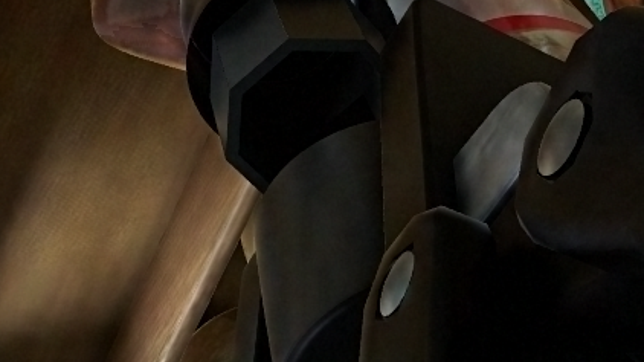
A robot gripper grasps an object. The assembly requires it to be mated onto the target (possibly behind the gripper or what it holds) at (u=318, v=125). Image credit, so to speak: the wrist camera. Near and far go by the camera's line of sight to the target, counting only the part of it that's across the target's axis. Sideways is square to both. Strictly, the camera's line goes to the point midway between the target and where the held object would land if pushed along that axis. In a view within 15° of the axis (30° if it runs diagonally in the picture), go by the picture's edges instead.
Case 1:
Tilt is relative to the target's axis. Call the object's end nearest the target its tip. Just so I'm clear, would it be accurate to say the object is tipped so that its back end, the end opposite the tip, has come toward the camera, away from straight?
No

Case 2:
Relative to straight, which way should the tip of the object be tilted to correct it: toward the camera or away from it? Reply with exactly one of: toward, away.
away

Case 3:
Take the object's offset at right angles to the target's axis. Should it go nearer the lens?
Yes

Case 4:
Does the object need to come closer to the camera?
Yes.

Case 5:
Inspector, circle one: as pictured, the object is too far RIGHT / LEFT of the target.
Right

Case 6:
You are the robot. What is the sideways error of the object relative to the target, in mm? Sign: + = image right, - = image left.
+2.6 mm

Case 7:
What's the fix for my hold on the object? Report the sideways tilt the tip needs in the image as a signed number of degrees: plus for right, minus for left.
-4°

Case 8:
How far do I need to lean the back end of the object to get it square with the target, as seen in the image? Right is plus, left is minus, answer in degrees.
4°

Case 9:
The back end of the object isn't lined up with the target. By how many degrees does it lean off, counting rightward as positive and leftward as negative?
-4°
